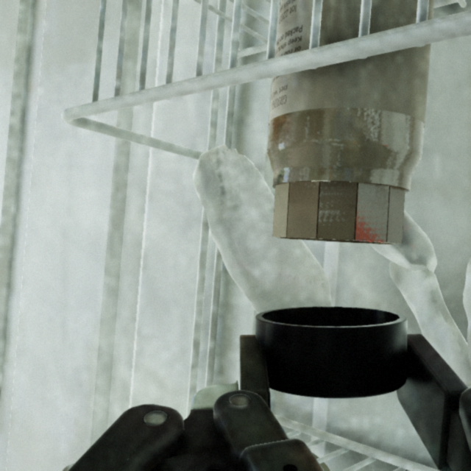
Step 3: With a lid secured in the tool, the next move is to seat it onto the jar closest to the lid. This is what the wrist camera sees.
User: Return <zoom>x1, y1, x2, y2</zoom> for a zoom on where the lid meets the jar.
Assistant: <zoom>210, 180, 430, 400</zoom>
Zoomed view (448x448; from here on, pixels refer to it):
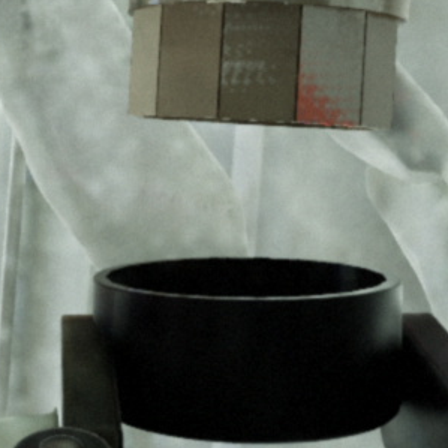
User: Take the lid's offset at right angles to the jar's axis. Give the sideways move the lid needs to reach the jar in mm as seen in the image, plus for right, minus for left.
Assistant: +1 mm
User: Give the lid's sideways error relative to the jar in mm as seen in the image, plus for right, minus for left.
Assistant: -1 mm
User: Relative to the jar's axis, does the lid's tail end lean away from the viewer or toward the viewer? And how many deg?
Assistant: Away, 1°
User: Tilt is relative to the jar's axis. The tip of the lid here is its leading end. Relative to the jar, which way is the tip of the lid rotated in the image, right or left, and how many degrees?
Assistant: Left, 5 degrees
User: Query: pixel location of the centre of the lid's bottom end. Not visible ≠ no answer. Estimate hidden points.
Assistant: x=243, y=275
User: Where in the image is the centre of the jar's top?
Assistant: x=257, y=124
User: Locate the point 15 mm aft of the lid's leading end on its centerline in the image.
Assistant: x=245, y=376
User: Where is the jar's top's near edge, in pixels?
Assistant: x=257, y=122
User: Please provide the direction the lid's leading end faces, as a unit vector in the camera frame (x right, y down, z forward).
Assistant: [-0.02, -1.00, 0.01]
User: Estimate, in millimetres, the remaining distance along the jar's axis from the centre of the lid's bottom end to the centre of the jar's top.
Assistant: 22 mm
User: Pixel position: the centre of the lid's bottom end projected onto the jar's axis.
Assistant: x=247, y=273
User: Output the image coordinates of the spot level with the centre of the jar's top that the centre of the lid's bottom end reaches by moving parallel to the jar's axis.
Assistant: x=252, y=123
